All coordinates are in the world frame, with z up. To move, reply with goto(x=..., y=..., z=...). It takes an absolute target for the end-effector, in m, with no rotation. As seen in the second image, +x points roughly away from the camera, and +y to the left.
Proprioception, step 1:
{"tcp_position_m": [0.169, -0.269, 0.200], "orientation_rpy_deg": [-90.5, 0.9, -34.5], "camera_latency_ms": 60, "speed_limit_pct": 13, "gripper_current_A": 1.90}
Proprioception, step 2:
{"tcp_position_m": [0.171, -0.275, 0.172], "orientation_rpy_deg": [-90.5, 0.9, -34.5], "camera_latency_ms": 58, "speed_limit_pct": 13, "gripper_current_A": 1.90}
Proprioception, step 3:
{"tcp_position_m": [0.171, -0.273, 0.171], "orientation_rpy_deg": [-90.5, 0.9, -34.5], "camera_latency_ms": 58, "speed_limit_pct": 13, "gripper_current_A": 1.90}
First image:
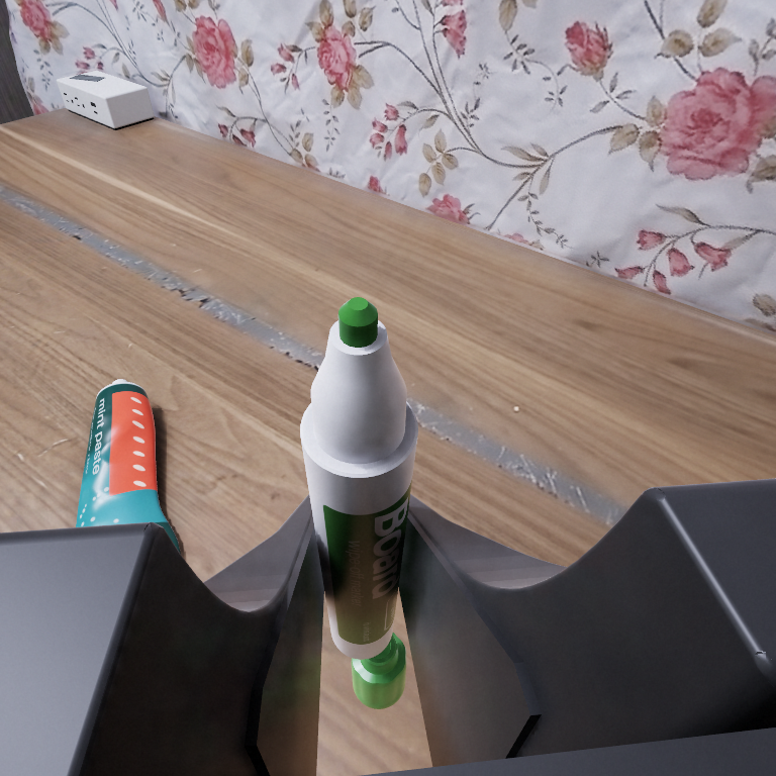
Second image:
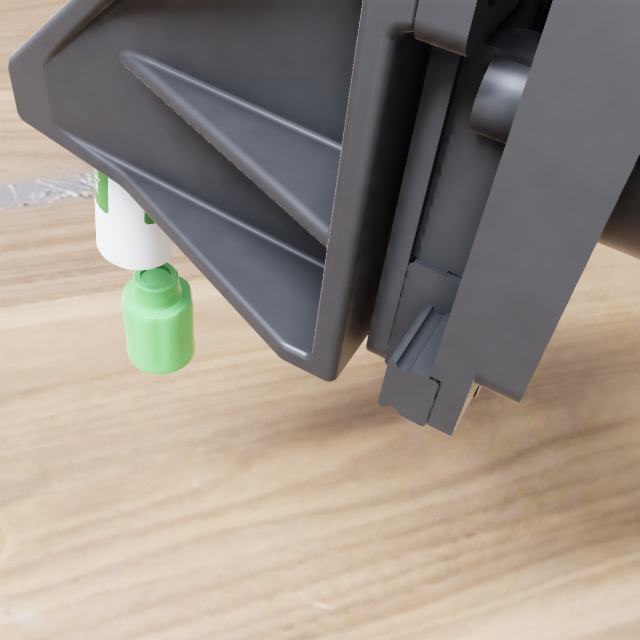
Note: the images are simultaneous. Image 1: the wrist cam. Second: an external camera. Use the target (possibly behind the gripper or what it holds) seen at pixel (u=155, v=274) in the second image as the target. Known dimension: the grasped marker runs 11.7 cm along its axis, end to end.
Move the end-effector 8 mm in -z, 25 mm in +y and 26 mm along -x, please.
goto(x=0.145, y=-0.248, z=0.163)

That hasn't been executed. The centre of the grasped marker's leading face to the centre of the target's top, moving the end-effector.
goto(x=0.175, y=-0.276, z=0.157)
